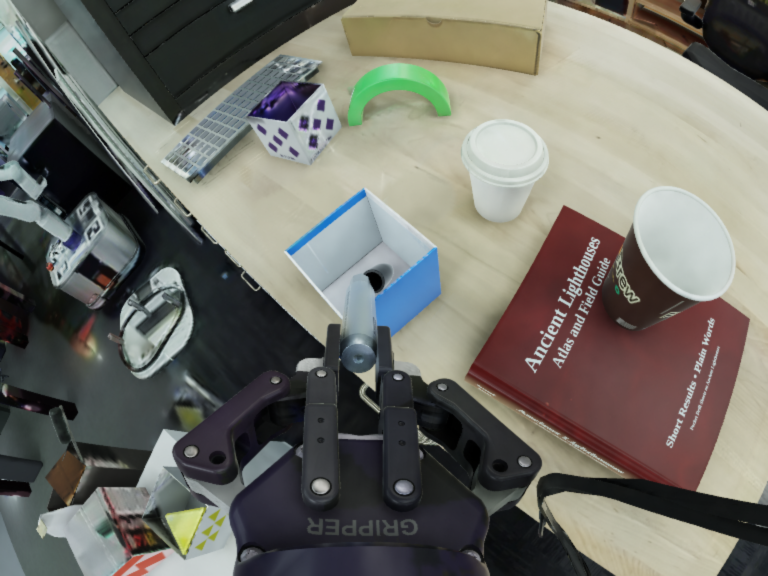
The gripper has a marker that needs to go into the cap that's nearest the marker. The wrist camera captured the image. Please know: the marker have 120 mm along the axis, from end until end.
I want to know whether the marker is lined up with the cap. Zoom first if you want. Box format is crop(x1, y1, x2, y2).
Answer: crop(280, 220, 380, 320)
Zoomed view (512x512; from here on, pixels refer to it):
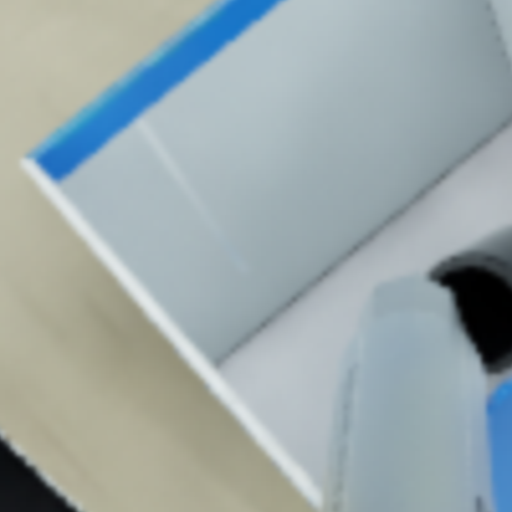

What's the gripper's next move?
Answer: Tilt the marker's tail end 18° to the left and 5° toward the top of the picture, pivoting on its leading end. Move the marker 1 mm to the left and 8 mm toward the bottom of the picture. Then push it straight in.
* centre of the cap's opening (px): [473, 316]
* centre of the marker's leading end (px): [410, 323]
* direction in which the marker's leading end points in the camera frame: [-0.05, -0.34, 0.94]
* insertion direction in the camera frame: [0.27, -0.25, 0.93]
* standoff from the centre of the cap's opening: 36 mm
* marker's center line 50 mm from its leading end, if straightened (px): [285, 412]
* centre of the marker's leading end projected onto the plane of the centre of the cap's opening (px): [479, 274]
